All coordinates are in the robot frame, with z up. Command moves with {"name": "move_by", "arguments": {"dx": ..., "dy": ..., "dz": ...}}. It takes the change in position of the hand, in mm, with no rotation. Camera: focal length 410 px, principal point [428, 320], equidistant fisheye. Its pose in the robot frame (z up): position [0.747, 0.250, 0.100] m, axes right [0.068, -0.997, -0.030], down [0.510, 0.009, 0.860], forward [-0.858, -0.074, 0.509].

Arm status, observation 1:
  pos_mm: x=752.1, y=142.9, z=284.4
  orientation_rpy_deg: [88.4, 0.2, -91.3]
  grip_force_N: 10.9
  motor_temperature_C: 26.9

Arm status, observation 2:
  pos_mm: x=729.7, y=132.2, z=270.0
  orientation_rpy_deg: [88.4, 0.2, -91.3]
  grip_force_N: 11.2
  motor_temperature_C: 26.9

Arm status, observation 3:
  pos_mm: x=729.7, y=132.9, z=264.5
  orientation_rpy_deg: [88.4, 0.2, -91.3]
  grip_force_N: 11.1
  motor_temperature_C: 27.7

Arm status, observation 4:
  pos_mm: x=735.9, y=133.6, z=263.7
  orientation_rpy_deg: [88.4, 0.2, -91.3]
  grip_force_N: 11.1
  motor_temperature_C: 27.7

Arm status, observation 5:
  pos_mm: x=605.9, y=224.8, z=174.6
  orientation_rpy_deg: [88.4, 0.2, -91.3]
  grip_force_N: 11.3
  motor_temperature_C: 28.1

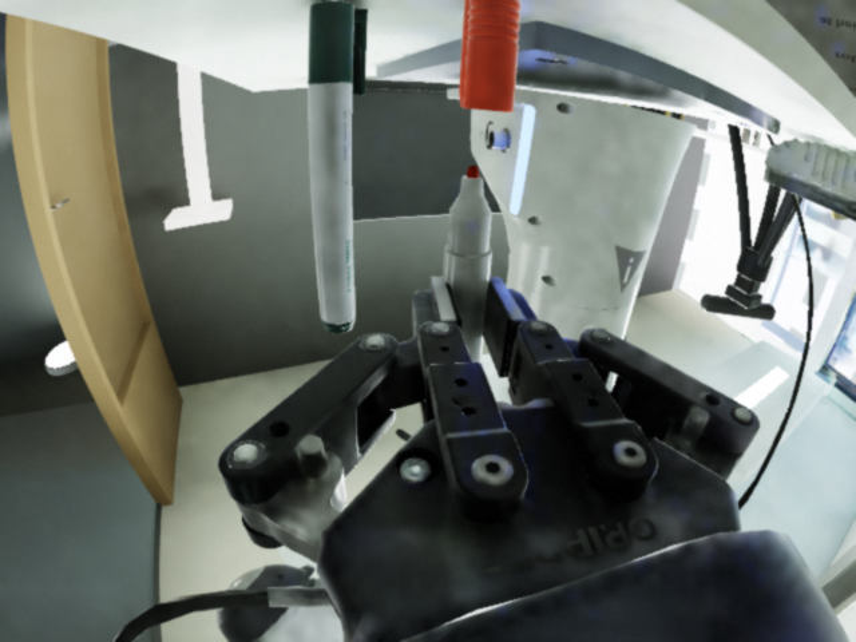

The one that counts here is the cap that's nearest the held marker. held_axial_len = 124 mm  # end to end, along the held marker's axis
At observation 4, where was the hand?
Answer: x=735.9, y=133.6, z=263.7
